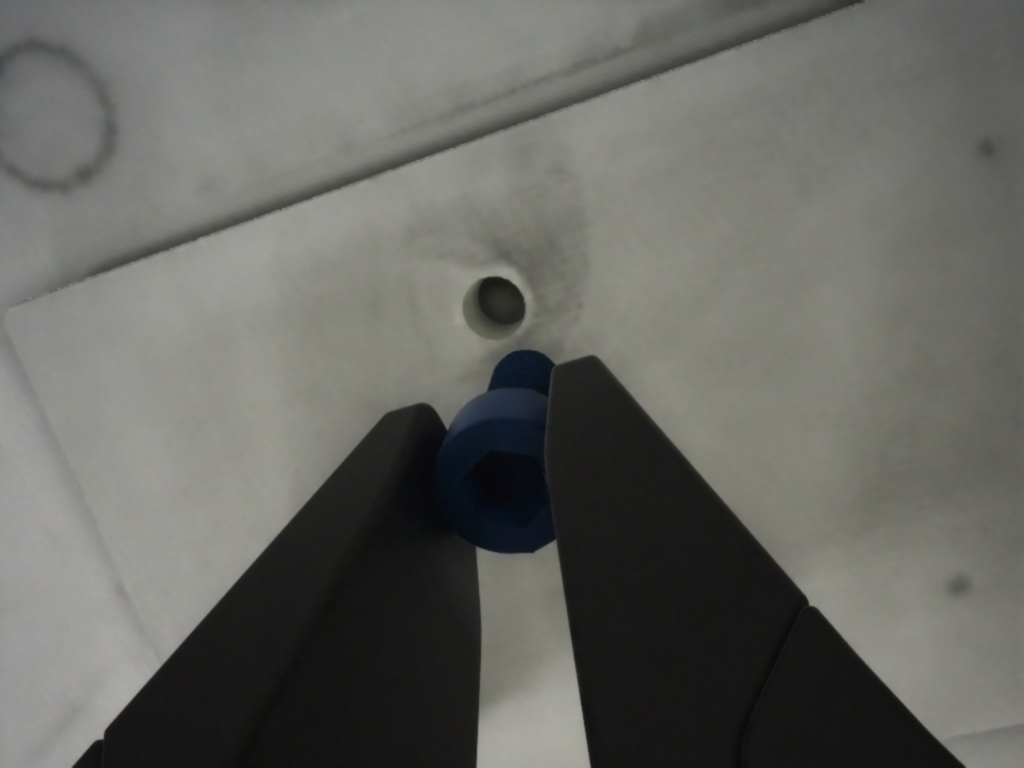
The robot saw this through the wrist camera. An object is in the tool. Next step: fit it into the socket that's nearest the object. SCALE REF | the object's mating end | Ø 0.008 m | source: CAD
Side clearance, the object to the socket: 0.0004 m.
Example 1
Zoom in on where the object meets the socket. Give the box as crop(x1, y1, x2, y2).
crop(360, 250, 680, 570)
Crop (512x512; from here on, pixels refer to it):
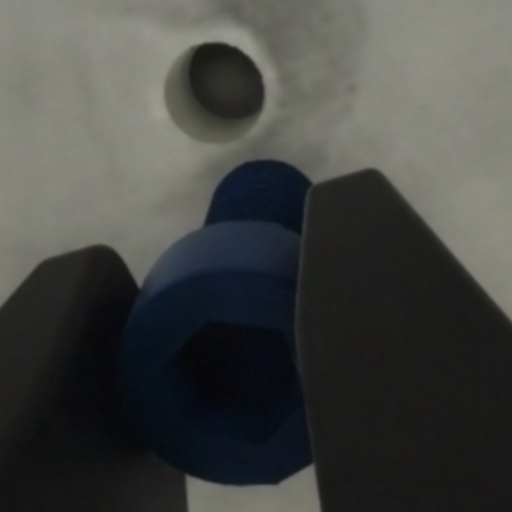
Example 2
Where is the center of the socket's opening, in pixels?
(214, 93)
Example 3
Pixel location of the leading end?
(266, 210)
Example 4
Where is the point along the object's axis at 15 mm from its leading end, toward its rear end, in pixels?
(252, 287)
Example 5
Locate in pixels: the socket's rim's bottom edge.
(214, 142)
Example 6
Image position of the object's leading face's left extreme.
(210, 209)
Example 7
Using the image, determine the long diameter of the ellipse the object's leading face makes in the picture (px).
110
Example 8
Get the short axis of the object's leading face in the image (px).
103
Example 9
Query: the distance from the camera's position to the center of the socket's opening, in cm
10.6 cm
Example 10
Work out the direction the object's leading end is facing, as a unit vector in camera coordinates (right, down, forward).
[0.08, -0.32, 0.94]
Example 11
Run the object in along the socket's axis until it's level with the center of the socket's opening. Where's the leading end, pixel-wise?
(287, 159)
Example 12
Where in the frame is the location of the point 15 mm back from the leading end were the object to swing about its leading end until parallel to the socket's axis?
(242, 265)
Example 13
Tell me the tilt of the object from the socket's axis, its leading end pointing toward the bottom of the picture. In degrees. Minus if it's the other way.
-5.4
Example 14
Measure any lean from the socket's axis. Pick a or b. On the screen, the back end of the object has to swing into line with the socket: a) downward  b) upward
b
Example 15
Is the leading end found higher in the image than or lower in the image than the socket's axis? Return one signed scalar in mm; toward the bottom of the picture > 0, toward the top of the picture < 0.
5.9
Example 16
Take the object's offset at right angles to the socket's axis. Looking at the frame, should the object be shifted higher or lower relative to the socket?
Higher
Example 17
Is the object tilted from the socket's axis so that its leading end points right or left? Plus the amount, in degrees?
2.2 degrees left
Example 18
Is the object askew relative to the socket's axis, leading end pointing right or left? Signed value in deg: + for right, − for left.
-2.2
